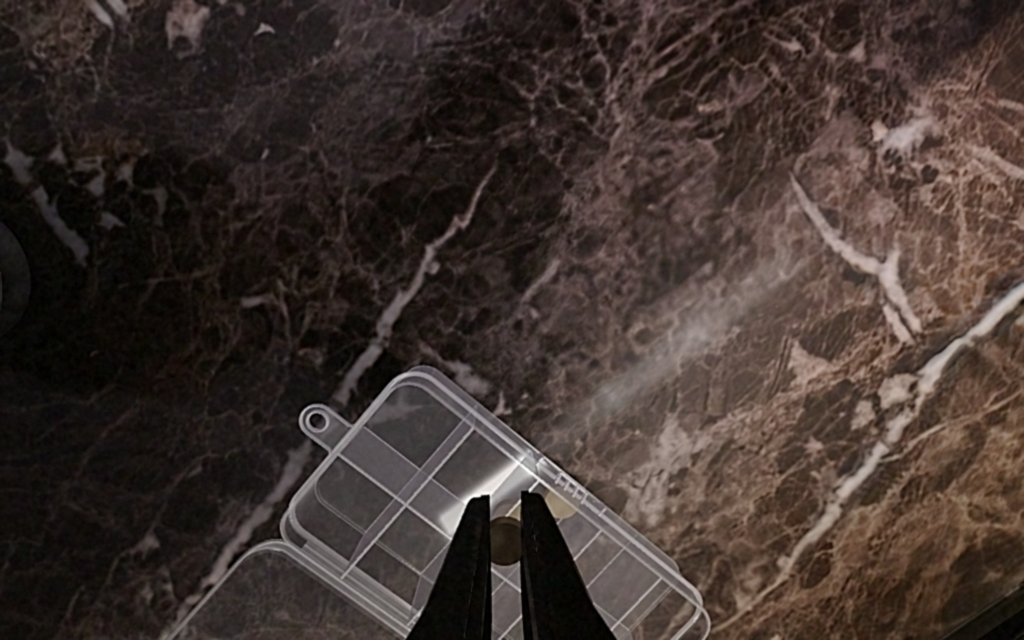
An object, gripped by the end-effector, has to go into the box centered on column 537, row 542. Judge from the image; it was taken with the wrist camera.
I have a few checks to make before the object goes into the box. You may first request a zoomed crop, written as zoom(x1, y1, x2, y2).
zoom(380, 330, 680, 630)
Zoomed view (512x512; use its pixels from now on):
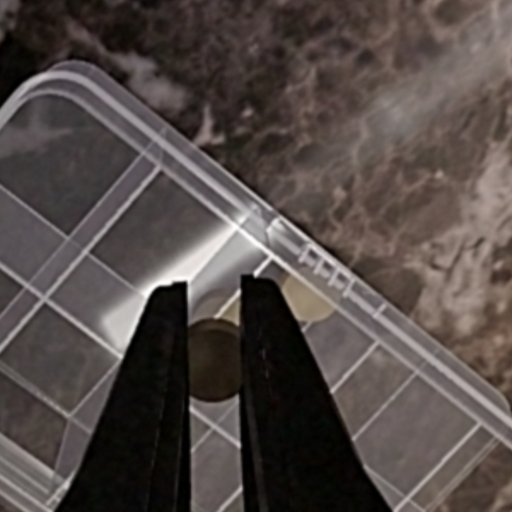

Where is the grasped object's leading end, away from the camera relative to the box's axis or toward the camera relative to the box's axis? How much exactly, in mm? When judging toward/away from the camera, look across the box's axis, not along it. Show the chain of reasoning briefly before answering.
Leading end at (213, 346), box at (268, 361)
Gap along the axis ≈ 9.5 mm
Pushed straight in, it lands at (212, 308)
Its miss has a component of 58.5 px toward the camera
Scale that way ≈ 5.3 px/mm
Offset = 58.5 / 5.3 = 11.0 mm
Answer: toward, 11.0 mm

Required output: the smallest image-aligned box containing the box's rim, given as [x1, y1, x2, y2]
[159, 258, 376, 461]

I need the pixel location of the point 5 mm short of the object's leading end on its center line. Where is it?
(213, 369)

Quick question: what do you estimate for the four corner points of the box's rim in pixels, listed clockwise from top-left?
(272, 258), (376, 340), (263, 461), (159, 382)

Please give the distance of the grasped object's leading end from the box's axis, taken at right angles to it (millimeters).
14.2 mm
